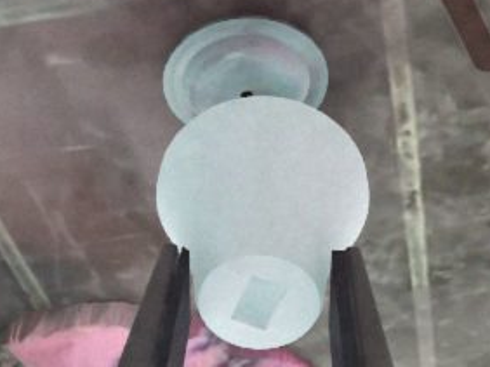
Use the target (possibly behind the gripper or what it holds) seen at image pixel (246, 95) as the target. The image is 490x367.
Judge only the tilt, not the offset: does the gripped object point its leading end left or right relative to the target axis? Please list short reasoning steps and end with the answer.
Leading end at (263, 183)
30 mm back along its center line: (260, 254)
If it were straight, that would be at (270, 274)
The difference has a component of 8.1 px left
At about 3.99 px/mm, that's 8.1 / 3.99 = 2.0 mm
Its back end leans asin(2.0 / 30) = 4° that way, so its leading end points right
Answer: Right

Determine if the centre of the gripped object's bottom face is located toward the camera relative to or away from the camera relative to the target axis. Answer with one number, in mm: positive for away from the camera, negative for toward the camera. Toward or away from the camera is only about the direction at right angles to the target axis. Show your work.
Leading end at (263, 183), target at (246, 95)
Gap along the axis ≈ 28.5 mm
Pushed straight on, it lands at (257, 113)
Its miss has a component of 18.2 px away from the camera
Scale that way ≈ 2.39 px/mm
Offset = 18.2 / 2.39 = 7.6 mm
Answer: +7.6

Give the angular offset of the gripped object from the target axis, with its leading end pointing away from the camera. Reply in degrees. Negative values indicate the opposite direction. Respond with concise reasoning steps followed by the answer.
If it were straight, the gripped object would be seen about 49° from end-on
It's seen about 35° from end-on
Its back end leans 49 - 35 = 14° toward the camera, so its leading end points away from the camera
Answer: +14
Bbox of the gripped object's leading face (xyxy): [160, 94, 365, 265]
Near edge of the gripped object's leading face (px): (258, 94)
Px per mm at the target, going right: 3.3
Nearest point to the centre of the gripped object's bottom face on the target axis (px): (251, 166)
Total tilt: 14°
